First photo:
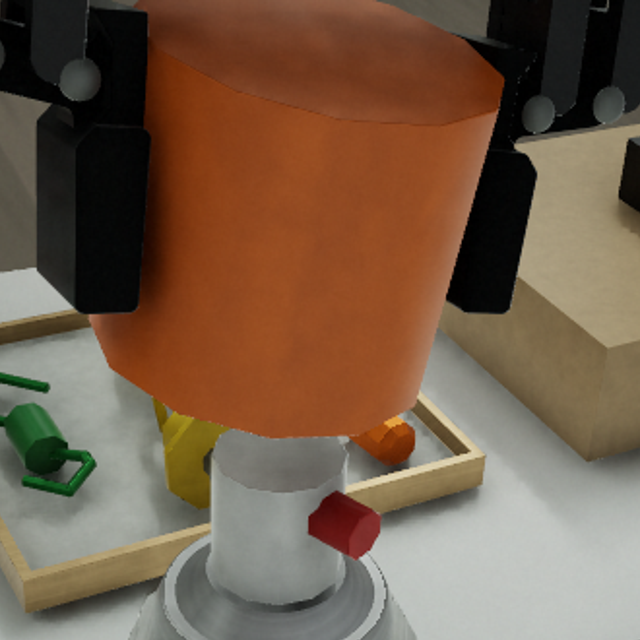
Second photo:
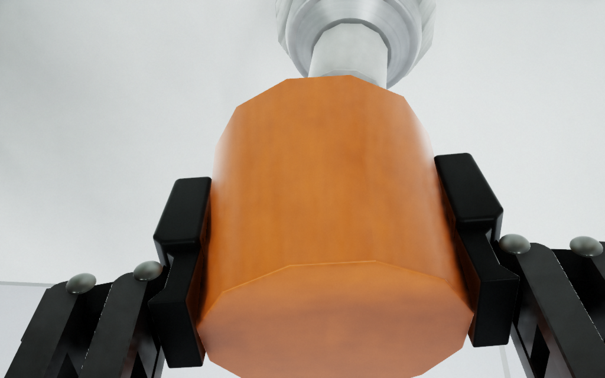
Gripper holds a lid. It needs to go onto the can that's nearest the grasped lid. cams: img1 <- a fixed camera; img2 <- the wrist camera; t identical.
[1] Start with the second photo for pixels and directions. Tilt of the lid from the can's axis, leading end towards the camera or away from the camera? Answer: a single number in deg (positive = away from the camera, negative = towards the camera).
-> -2
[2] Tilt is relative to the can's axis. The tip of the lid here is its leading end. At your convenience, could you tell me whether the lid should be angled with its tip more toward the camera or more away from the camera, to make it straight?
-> Away
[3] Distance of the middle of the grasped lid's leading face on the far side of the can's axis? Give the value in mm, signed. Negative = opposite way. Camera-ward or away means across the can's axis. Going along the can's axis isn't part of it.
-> 1
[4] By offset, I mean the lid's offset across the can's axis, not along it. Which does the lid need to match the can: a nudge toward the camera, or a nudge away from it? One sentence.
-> It needs a nudge toward the camera.
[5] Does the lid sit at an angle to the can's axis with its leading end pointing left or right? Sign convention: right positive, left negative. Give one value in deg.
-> -9
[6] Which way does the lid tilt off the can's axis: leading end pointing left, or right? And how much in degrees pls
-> 9° left
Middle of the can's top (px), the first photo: (280, 452)
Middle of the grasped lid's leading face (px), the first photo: (260, 343)
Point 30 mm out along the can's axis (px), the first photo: (286, 254)
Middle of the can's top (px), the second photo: (344, 103)
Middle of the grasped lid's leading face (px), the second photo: (322, 159)
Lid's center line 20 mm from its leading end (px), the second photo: (327, 237)
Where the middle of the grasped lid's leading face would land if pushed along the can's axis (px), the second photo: (330, 105)
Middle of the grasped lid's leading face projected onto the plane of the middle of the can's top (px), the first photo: (258, 459)
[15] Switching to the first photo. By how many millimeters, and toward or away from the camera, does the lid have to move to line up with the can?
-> 2 mm away from the camera.
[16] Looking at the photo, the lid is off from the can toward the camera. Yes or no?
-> Yes
